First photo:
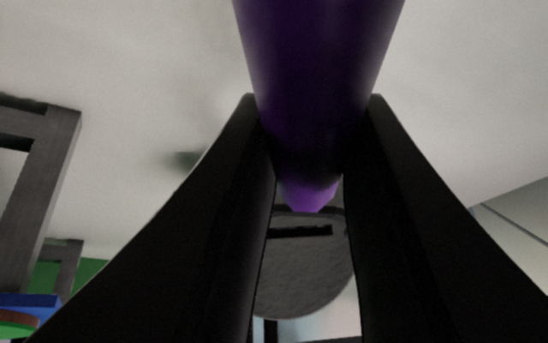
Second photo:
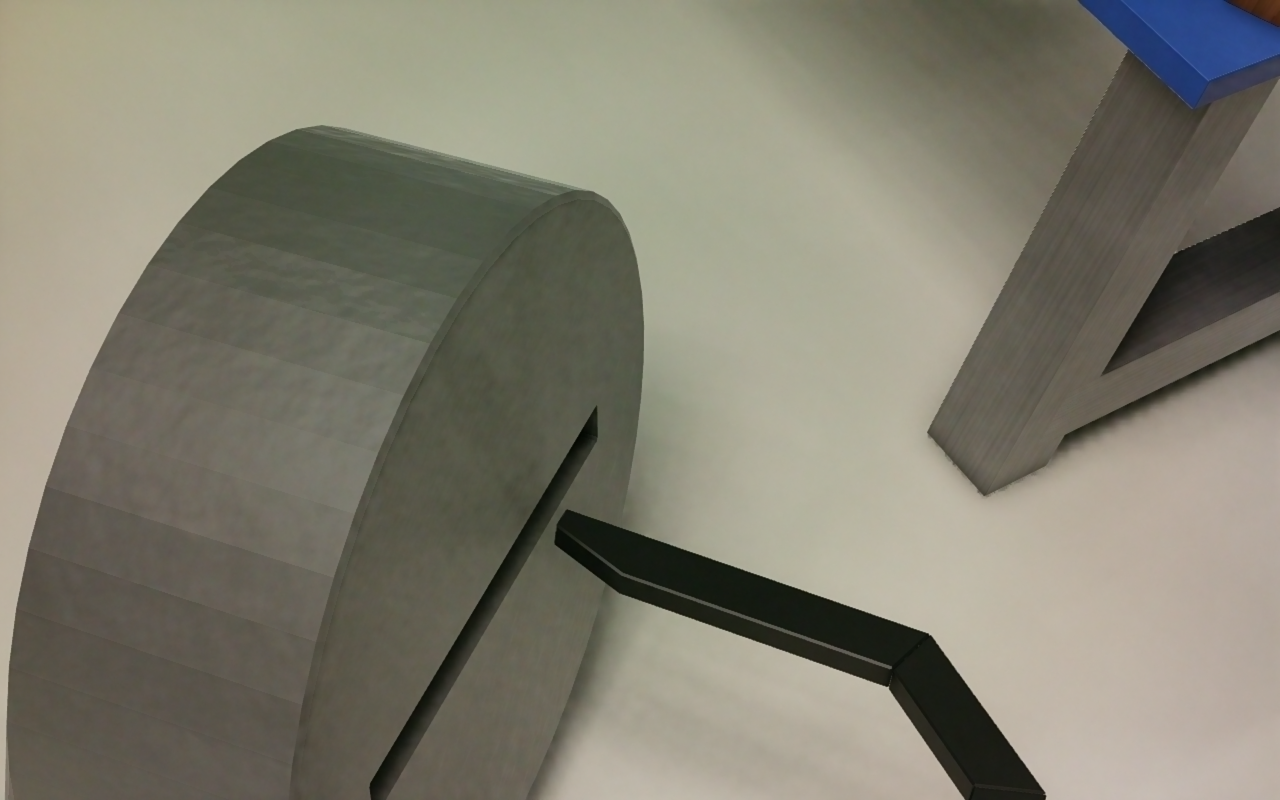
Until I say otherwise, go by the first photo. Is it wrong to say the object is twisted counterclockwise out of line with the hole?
Yes
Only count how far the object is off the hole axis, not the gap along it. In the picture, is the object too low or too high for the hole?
It's too low in the picture.
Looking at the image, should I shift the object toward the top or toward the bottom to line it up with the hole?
Shift it toward the top of the image.
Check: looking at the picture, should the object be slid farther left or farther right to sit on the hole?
Farther left
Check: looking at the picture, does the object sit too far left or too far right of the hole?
Too far right
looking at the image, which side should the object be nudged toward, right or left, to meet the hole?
left
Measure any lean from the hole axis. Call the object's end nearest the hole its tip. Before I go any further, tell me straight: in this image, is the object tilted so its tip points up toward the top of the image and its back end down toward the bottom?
No
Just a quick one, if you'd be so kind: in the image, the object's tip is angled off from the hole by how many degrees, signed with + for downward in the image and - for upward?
+4°
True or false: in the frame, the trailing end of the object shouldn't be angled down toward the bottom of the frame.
False
